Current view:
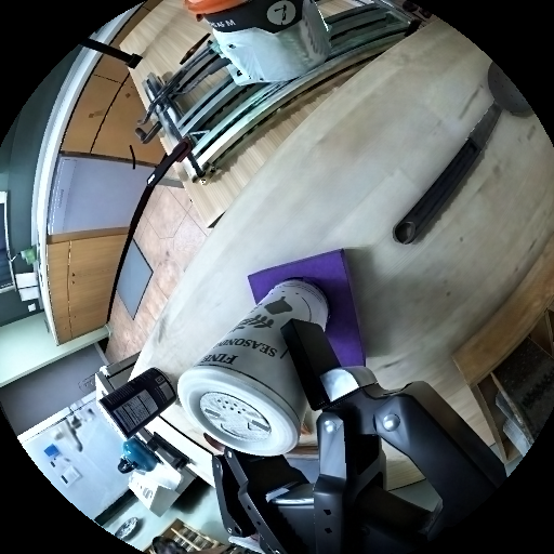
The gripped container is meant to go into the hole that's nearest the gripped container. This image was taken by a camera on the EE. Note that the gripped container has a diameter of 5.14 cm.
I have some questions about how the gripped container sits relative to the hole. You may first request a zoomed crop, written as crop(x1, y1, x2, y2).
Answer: crop(180, 220, 410, 450)
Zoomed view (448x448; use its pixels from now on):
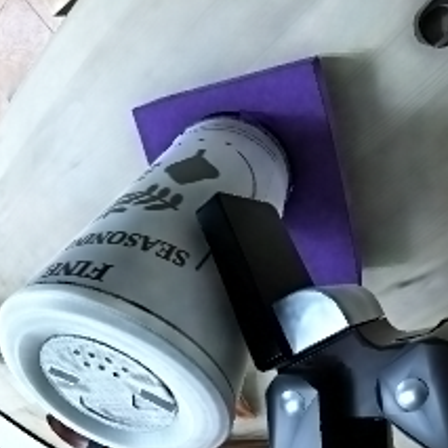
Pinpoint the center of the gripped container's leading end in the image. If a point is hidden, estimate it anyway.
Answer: (227, 175)
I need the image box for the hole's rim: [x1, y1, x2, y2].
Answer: [174, 111, 293, 227]
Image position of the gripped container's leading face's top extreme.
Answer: (228, 114)
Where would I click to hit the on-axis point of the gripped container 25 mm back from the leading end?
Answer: (212, 203)
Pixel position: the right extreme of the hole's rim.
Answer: (293, 179)
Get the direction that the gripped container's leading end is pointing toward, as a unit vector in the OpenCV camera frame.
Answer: [0.29, -0.25, 0.92]
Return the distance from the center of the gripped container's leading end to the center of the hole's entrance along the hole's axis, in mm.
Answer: 6
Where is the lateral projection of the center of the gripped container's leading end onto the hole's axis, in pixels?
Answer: (227, 177)
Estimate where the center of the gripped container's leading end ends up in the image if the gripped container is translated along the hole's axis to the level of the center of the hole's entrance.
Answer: (231, 170)
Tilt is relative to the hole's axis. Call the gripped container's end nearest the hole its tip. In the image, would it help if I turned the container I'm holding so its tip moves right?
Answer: Yes
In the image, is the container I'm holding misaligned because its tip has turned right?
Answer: No
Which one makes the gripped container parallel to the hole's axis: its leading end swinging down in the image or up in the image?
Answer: down
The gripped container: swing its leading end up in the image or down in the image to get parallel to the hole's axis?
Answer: down
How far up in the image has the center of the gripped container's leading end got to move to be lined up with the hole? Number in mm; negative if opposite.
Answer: -1
